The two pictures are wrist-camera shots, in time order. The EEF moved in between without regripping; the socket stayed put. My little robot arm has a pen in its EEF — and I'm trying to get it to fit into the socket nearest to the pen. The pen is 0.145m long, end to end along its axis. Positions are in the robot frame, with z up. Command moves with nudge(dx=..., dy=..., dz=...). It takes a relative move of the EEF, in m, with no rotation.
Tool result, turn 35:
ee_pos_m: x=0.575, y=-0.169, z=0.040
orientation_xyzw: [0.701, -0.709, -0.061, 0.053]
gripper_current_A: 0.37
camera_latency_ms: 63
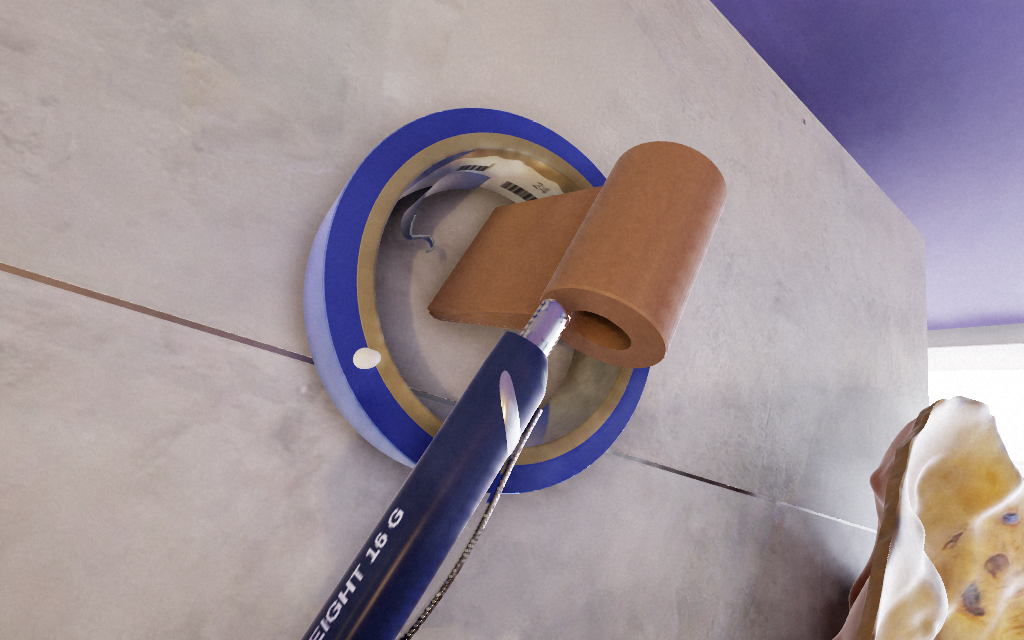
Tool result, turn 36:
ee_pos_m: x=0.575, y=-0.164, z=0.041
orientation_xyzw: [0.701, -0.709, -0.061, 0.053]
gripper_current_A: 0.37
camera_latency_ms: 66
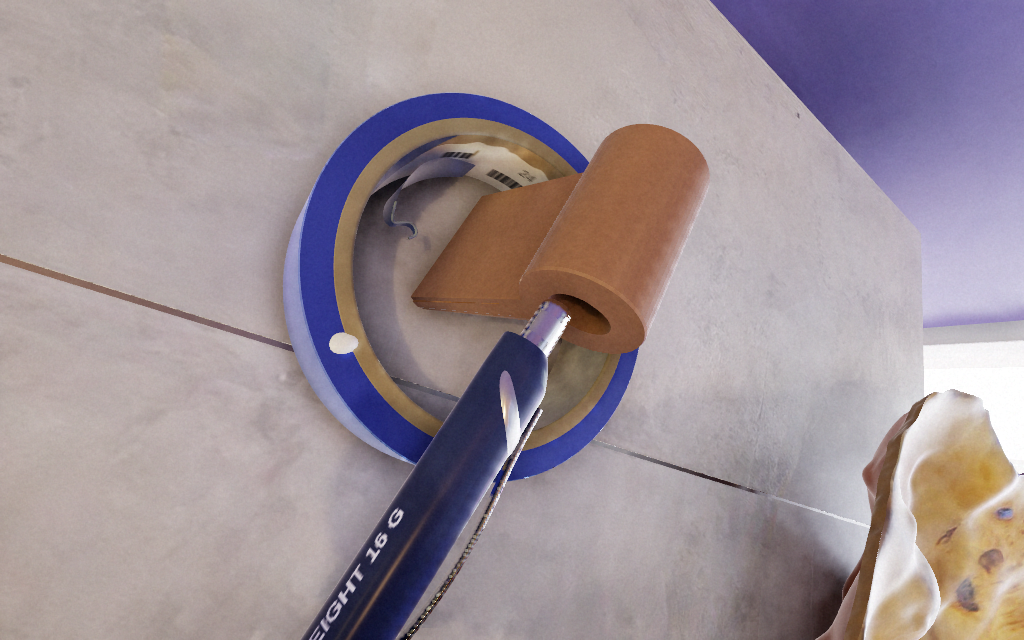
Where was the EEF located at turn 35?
x=0.575, y=-0.169, z=0.040
